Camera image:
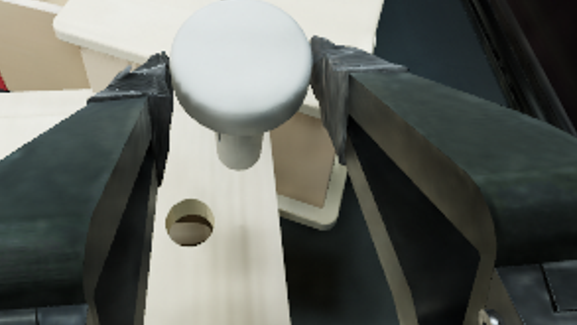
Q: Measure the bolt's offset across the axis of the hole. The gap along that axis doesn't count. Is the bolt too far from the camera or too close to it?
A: Too far from the camera, by 8.3 mm.

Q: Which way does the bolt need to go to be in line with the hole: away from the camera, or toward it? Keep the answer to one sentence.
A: It needs to go toward the camera.

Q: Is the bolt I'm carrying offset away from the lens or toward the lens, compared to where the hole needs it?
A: It's offset away from the lens.

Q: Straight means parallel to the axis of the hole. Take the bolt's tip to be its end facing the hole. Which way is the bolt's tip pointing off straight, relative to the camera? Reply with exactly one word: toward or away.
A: away

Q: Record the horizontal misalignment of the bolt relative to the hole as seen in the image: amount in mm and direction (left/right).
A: 16.8 mm right
